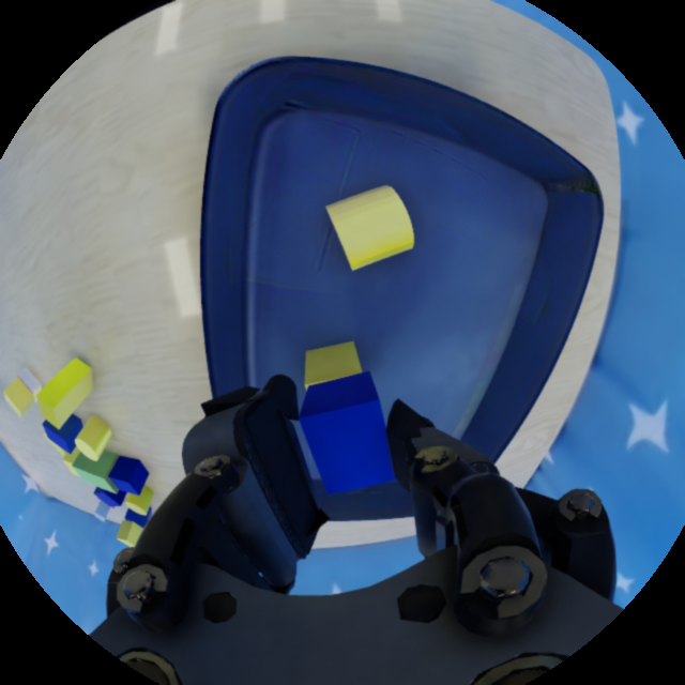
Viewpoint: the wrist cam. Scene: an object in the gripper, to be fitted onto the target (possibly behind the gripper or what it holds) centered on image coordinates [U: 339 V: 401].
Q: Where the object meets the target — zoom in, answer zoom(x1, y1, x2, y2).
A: zoom(220, 290, 430, 500)
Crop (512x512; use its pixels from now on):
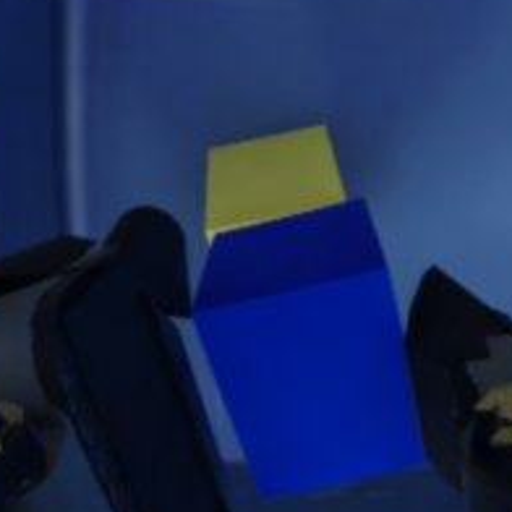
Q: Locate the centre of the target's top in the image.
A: [290, 272]
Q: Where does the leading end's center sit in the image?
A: [313, 303]
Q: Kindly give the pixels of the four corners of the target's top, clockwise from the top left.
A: [204, 231], [347, 201], [368, 307], [241, 332]
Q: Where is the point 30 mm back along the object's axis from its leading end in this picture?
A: [319, 396]
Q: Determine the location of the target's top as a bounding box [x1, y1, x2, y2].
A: [204, 201, 368, 332]
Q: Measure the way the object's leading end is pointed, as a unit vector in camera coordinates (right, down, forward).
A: [-0.01, -0.20, 0.98]
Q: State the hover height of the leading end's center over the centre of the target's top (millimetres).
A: 12 mm
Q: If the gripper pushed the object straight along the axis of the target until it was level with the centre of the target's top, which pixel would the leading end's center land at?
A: [306, 261]
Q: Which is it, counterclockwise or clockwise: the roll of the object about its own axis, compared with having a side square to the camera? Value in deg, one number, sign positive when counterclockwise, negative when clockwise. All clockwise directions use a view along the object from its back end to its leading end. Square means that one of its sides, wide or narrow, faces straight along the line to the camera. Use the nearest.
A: 10
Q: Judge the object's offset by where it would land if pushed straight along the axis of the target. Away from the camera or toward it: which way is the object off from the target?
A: toward
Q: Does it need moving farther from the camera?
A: Yes.
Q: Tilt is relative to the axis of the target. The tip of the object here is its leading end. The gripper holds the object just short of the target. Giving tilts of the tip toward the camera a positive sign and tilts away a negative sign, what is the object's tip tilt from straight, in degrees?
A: -16°
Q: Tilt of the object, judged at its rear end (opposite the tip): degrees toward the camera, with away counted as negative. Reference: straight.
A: 16°
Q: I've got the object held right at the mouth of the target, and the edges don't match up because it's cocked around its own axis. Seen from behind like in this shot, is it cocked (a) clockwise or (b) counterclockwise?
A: b
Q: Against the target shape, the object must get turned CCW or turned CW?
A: CW
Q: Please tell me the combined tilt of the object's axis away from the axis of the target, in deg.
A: 17°
